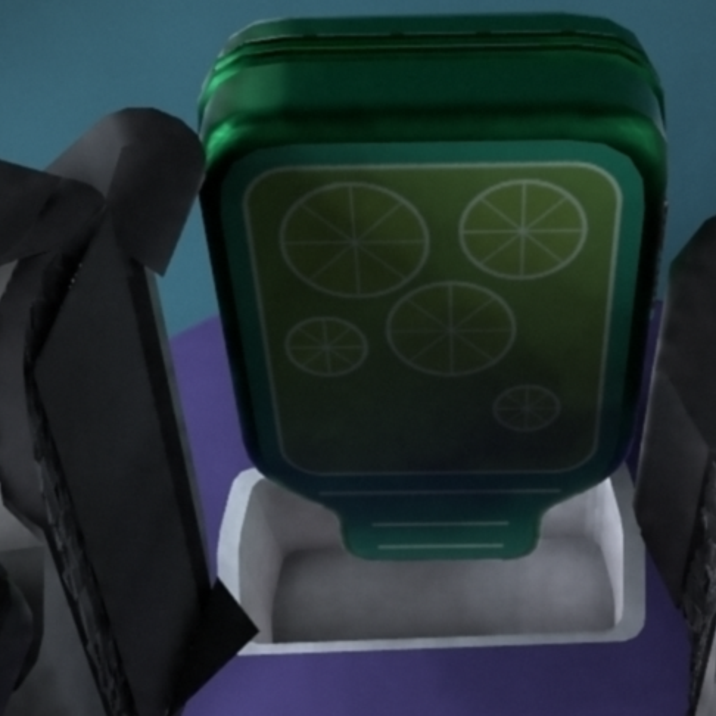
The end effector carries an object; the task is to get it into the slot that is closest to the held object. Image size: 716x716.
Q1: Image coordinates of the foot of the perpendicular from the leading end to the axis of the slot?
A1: (427, 542)
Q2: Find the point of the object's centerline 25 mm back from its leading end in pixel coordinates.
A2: (437, 366)
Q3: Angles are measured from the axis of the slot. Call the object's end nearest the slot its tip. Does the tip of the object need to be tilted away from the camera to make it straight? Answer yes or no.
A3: yes
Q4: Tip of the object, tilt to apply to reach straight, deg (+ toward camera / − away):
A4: -12.1°
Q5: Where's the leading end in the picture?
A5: (441, 510)
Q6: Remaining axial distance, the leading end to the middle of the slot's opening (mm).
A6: 2.2 mm
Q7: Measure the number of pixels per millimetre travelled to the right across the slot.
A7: 8.4
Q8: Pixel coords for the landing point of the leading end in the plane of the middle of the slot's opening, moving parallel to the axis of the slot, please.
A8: (442, 517)
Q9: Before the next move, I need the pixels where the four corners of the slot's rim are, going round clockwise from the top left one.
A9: (244, 477), (615, 460), (633, 630), (232, 645)
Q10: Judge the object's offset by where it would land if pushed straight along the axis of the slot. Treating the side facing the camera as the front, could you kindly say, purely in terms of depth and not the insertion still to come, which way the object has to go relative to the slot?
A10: Toward the front
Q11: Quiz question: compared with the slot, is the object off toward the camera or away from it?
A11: Away from it
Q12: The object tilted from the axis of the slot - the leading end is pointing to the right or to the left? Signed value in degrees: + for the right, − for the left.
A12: -4.8
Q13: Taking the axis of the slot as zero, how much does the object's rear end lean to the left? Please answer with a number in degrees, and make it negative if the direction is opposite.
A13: -4.8
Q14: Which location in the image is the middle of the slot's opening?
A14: (429, 550)
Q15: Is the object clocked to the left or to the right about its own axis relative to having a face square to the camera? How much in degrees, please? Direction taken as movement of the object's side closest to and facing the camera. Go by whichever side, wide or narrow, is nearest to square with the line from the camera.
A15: 0.9° left
